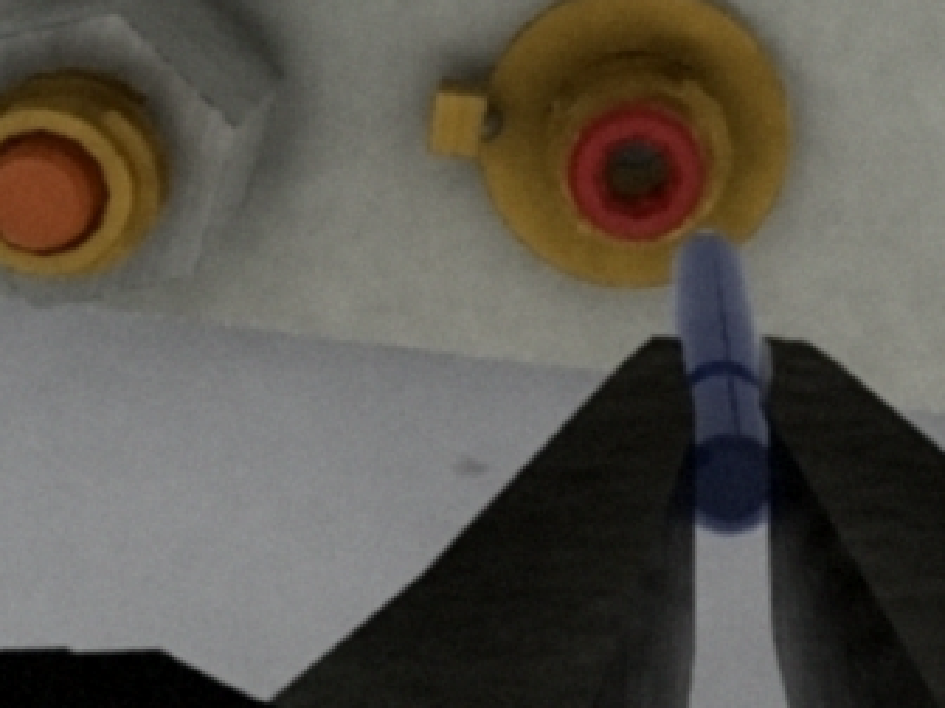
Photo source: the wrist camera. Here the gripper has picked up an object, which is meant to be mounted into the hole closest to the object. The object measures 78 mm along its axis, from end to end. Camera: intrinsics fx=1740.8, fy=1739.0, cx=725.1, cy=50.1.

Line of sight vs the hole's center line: 16°
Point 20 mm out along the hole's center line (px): (639, 222)
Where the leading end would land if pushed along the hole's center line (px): (695, 183)
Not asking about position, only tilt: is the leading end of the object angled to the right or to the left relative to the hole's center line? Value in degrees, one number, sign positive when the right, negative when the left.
1
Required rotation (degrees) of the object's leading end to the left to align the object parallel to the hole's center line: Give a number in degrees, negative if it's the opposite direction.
1
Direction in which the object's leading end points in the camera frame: [-0.04, -0.12, 0.99]
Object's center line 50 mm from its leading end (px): (718, 376)
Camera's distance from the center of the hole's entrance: 22.6 cm
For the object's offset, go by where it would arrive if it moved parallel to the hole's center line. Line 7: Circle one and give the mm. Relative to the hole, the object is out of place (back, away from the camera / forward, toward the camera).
Back, away from the camera, 1.7 mm
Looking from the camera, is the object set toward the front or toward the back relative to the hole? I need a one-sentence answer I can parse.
It is set toward the back.
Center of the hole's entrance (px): (637, 177)
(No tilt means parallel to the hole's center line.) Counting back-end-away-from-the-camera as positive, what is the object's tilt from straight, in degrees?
-5 degrees
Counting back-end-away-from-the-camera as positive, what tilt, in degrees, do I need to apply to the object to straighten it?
5 degrees
